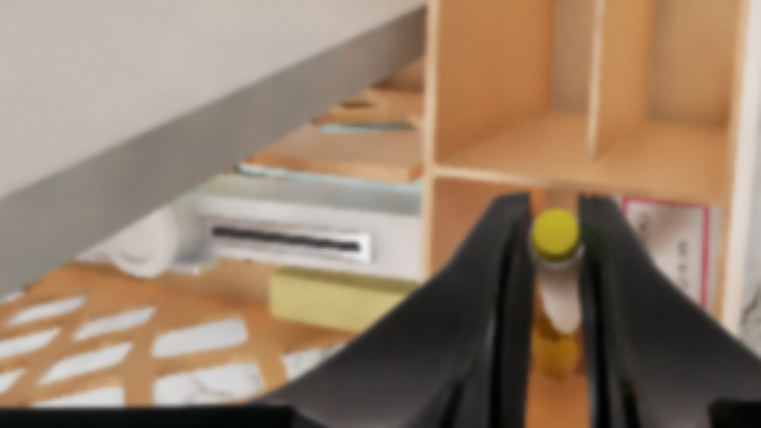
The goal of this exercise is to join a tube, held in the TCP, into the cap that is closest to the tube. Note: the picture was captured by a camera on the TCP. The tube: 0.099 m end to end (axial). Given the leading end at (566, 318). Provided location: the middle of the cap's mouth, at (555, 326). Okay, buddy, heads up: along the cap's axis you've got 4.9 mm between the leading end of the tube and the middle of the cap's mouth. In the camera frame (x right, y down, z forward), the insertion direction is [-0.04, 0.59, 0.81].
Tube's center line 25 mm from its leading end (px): (564, 304)
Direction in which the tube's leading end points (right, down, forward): [0.02, 0.38, 0.92]
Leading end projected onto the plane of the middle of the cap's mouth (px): (565, 325)
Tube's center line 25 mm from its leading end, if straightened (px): (569, 280)

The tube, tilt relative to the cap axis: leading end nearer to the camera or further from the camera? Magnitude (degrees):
14° further

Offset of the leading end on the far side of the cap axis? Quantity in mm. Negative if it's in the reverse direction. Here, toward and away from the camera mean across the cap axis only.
+0.6

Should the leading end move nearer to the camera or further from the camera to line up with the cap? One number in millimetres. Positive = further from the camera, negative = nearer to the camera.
-0.6
